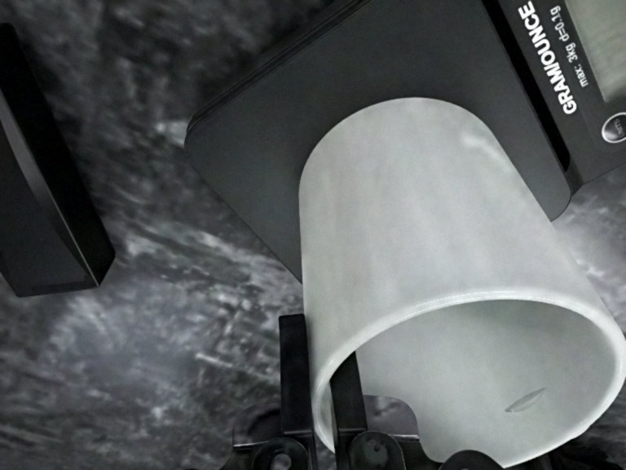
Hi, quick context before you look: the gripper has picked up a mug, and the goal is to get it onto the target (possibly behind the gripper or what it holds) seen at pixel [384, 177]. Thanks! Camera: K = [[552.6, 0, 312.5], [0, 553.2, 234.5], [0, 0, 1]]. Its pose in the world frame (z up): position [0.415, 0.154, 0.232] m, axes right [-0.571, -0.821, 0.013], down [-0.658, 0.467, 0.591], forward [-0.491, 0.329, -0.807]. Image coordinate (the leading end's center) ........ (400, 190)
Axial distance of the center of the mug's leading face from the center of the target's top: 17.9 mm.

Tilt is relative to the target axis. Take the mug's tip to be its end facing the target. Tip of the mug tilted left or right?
Left
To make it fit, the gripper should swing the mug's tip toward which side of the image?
Right
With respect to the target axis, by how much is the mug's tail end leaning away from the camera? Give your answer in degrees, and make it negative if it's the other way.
+4
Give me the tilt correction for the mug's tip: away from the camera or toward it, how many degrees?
Away from the camera, 4°
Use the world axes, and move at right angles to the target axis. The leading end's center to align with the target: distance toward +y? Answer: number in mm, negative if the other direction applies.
+5.7
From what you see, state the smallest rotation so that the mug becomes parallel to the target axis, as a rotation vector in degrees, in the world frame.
[0, 4, 0]
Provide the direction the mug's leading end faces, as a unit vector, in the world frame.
[0.07, 0.00, -1.00]
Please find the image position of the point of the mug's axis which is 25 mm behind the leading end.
(412, 230)
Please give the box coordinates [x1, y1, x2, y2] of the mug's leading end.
[298, 95, 502, 264]
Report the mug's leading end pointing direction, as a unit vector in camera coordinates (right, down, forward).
[-0.06, -0.63, 0.77]
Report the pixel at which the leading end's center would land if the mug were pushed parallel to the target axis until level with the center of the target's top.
(394, 167)
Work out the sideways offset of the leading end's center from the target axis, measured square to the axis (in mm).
6.0 mm
